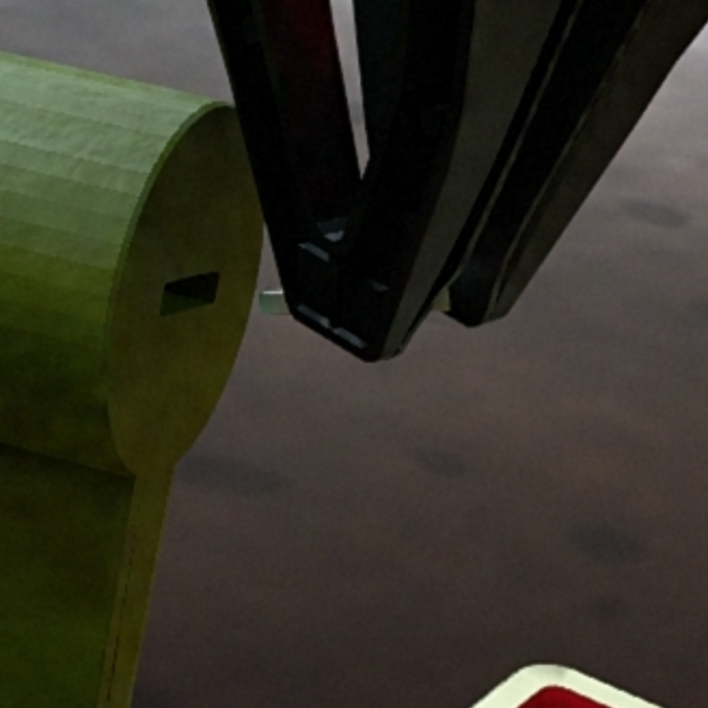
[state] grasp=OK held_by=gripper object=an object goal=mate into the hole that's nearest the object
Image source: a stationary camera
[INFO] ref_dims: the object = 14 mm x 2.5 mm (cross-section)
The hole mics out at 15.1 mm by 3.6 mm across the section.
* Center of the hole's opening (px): (190, 292)
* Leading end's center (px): (262, 300)
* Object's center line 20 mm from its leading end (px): (453, 296)
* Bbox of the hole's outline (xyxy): [158, 269, 220, 317]
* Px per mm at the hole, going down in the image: 9.7
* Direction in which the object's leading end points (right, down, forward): [-0.97, 0.01, 0.25]
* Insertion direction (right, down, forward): [-0.93, -0.24, 0.29]
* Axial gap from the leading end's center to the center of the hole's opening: 7.2 mm
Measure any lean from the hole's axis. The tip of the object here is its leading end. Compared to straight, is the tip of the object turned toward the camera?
Yes
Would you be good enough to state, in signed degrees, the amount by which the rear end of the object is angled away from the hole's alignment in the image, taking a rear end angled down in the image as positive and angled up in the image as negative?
-14°
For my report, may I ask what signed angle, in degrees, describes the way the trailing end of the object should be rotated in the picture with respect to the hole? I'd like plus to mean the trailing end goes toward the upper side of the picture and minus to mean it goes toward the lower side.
-14°
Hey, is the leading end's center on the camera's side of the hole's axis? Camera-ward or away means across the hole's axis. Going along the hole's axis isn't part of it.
No
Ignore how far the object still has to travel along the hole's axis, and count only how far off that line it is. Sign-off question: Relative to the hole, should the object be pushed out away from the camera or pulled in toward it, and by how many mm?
In toward the camera, 1.8 mm
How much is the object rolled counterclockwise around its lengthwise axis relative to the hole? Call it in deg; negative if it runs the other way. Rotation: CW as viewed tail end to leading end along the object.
6
